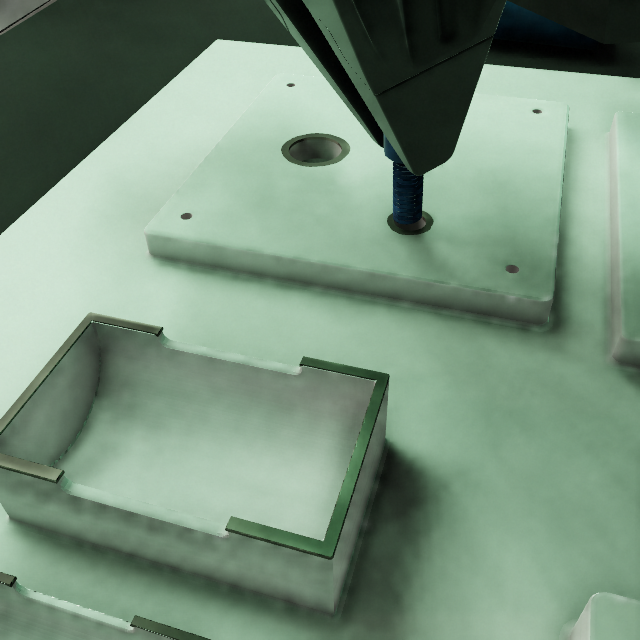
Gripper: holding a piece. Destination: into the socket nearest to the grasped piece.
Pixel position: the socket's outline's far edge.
(410, 212)
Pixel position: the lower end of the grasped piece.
(407, 216)
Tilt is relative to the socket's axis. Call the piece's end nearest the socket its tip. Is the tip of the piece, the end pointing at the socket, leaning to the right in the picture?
Yes
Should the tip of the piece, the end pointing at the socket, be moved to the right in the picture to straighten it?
No
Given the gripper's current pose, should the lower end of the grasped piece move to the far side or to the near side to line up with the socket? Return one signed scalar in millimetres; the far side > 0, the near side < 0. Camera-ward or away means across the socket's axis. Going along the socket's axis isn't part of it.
1.8
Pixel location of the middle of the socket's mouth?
(410, 221)
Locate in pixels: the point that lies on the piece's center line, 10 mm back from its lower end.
(408, 184)
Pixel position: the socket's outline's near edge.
(409, 230)
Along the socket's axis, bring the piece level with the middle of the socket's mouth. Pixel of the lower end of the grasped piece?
(406, 224)
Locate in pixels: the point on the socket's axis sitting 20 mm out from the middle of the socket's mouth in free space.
(415, 156)
